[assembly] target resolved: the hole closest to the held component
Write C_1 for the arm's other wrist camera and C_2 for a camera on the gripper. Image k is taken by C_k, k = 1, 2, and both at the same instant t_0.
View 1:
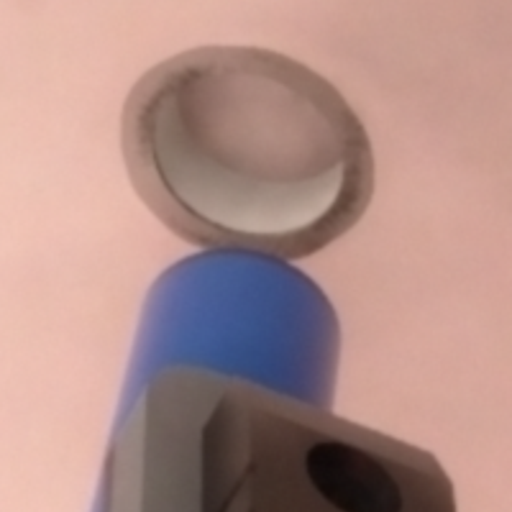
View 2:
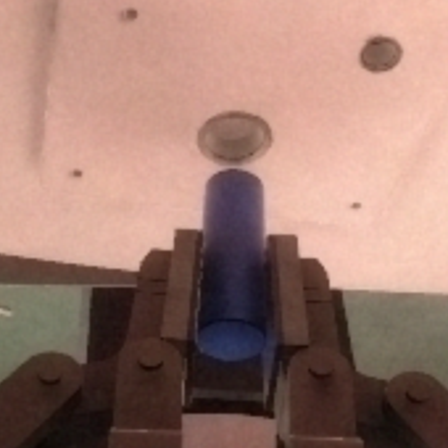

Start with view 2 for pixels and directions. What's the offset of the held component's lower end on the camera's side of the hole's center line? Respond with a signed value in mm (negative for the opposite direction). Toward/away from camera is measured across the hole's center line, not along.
4.4
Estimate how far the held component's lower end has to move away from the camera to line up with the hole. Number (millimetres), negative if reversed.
4.4
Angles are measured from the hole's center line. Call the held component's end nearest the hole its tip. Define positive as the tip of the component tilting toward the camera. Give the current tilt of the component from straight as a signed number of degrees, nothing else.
-5
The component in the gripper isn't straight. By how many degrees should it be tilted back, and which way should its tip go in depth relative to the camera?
5°, tip toward the camera
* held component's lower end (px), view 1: (239, 330)
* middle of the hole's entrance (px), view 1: (246, 156)
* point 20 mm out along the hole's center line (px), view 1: (194, 292)
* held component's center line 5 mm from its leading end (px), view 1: (232, 368)
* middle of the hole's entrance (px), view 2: (234, 139)
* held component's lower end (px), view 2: (234, 189)
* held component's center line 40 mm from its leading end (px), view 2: (231, 308)
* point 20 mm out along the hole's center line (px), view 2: (239, 190)
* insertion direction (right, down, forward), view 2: [-0.07, -0.62, 0.78]
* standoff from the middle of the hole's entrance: 23.7 mm
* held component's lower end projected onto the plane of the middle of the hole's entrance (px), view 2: (229, 128)
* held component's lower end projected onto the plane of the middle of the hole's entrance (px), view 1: (298, 165)
